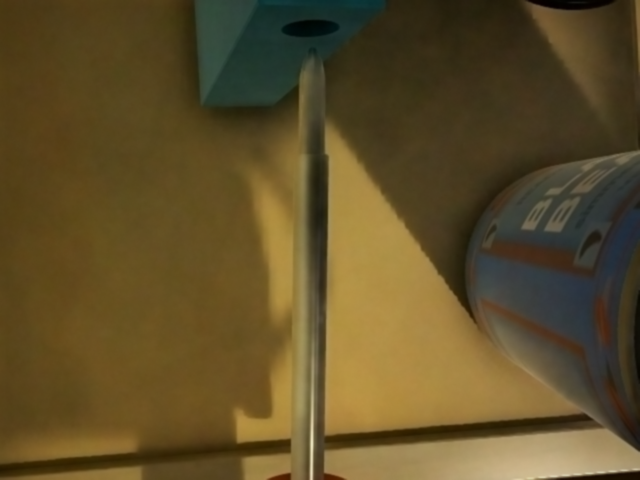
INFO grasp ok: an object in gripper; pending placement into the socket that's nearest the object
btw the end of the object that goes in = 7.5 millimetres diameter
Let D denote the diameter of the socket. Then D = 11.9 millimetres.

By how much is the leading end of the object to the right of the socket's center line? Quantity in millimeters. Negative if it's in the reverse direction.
0
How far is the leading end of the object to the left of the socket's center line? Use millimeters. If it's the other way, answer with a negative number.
0
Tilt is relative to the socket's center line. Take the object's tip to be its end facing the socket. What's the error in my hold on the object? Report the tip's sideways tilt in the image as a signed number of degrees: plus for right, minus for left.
4°
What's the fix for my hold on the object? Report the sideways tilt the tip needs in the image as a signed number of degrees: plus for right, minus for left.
-4°
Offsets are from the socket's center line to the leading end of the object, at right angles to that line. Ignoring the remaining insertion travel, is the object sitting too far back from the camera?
Yes.
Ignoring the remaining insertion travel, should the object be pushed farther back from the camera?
No.
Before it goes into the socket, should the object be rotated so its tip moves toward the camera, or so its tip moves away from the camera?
It should be rotated so its tip moves away from the camera.
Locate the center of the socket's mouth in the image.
(310, 28)
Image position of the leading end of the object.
(312, 47)
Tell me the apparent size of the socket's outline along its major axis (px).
59 px
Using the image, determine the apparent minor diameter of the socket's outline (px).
17 px
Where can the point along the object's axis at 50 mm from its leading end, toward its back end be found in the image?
(309, 284)
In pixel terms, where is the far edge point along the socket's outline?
(310, 36)
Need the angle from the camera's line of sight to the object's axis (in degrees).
80°
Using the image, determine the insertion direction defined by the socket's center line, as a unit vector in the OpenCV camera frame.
[-0.05, -1.00, -0.04]
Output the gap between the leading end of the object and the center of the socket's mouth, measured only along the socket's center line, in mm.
3 mm
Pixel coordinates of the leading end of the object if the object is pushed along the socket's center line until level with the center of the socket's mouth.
(312, 34)
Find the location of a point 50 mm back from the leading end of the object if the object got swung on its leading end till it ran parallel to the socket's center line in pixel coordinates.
(325, 286)
